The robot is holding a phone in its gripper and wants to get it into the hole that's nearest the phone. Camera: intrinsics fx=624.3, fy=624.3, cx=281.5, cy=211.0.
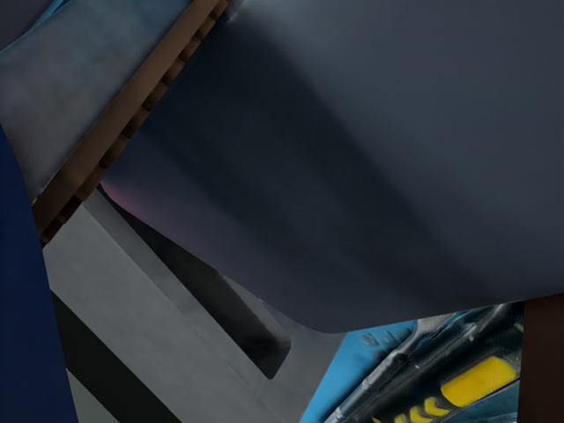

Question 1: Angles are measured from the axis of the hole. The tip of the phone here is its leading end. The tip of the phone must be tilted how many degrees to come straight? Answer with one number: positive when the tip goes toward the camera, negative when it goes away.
+11°

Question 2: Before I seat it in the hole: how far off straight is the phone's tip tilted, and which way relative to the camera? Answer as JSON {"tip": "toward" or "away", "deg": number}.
{"tip": "away", "deg": 11}

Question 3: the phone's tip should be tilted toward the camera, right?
yes

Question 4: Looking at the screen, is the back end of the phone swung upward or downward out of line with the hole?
upward

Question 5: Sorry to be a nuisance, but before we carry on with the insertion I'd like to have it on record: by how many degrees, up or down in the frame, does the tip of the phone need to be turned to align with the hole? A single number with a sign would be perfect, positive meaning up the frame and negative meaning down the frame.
+4°

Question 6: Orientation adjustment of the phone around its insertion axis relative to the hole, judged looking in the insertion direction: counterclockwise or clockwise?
clockwise

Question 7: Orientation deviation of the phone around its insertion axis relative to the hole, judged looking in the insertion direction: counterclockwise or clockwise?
counterclockwise

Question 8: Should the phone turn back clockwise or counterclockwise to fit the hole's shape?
clockwise

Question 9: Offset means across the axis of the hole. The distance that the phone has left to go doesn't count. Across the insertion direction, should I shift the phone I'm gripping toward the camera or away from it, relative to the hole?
I should shift it toward the camera.

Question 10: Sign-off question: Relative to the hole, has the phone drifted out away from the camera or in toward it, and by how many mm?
Out away from the camera, 3.0 mm
